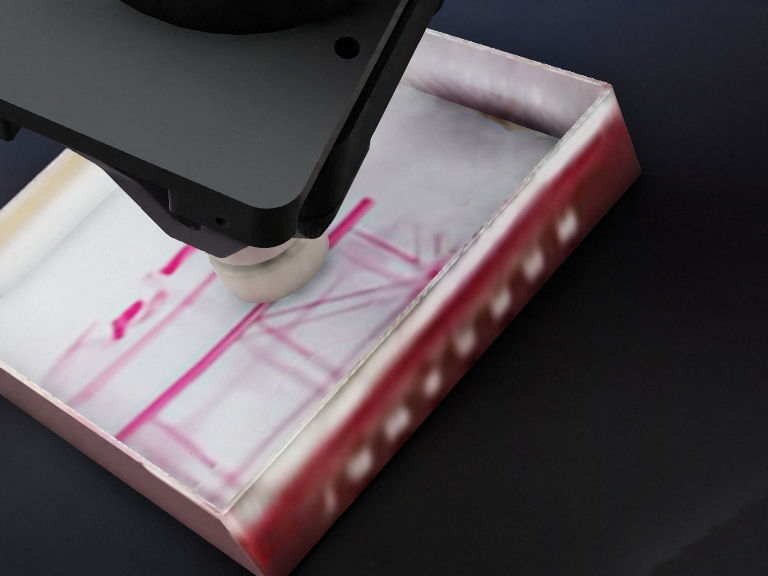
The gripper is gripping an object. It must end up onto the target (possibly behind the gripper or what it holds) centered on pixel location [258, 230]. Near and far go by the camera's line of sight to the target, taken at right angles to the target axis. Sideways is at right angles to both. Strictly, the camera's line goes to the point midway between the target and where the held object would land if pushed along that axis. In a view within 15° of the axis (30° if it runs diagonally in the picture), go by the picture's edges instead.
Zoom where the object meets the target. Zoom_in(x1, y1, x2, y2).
zoom_in(130, 90, 370, 330)
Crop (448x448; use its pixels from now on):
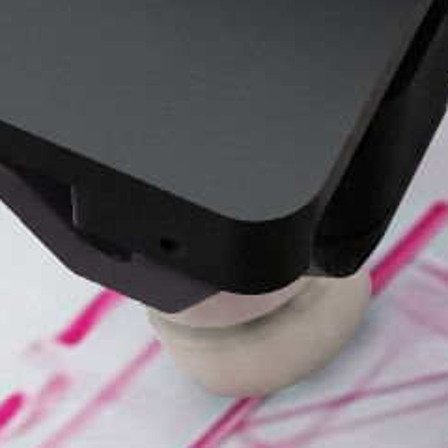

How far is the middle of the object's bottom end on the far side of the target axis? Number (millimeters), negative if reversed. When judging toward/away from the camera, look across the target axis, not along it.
-1

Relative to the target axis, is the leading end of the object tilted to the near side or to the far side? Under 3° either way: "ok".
far side

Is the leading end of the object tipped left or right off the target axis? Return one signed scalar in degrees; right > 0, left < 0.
-6

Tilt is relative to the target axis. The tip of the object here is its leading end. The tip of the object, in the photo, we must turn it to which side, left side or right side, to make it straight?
right
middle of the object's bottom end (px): (224, 236)
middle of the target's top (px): (240, 262)
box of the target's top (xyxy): [141, 182, 341, 344]
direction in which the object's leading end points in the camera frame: [0.15, 0.51, 0.85]
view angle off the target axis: 51°
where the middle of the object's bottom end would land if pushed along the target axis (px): (243, 267)
